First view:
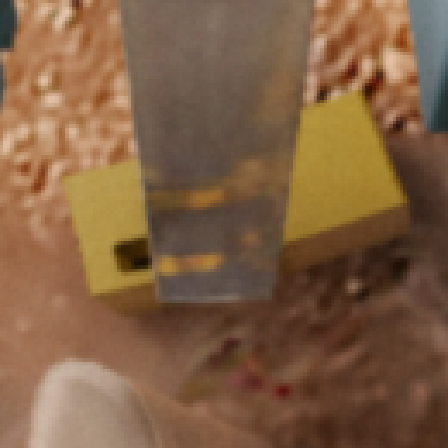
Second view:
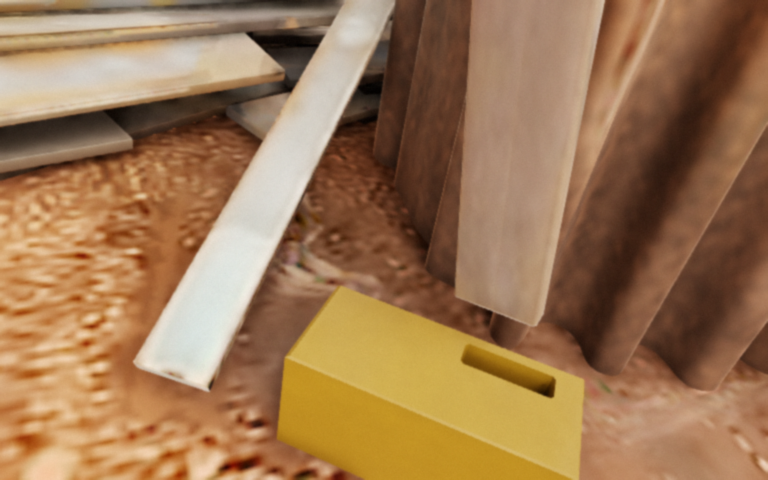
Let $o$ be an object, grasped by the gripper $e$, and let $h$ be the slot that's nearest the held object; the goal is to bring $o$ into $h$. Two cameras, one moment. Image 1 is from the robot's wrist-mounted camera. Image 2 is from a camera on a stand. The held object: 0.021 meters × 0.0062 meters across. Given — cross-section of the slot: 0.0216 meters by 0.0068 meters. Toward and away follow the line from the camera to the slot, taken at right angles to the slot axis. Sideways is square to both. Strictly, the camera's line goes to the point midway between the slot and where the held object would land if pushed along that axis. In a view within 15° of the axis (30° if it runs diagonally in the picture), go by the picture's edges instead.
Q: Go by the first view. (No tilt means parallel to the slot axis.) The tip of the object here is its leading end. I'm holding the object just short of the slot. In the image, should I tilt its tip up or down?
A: Up
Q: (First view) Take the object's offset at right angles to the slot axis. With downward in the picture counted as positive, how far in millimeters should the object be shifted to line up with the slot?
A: -10.4 mm
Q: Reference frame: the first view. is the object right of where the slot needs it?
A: yes
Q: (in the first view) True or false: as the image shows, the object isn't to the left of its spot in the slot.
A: True
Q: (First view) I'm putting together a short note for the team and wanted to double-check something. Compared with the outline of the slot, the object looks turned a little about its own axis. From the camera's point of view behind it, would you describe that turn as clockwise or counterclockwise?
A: Clockwise
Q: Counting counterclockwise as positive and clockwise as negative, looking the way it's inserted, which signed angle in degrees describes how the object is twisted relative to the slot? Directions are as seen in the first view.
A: -13°
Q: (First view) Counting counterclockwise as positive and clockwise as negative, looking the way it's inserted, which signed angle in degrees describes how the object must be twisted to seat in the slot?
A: 13°
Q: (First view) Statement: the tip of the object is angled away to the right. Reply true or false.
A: false
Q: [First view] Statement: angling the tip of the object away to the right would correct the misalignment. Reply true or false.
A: true
